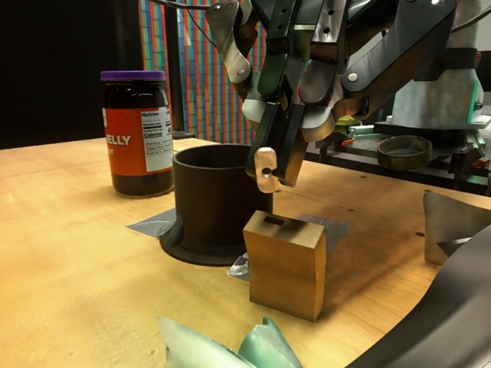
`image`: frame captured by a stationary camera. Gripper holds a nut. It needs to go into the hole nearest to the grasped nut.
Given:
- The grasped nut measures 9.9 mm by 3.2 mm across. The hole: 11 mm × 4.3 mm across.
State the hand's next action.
Twist the nut 25° clockwise, as seen from its back end. Then push it straight in.
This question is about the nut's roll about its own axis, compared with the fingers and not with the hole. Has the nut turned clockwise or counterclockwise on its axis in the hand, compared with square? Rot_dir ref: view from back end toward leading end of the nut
Counterclockwise
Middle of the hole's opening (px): (273, 220)
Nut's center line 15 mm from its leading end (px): (266, 165)
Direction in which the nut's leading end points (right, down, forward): [0.12, 0.80, 0.59]
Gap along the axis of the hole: 20.2 mm
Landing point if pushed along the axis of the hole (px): (273, 221)
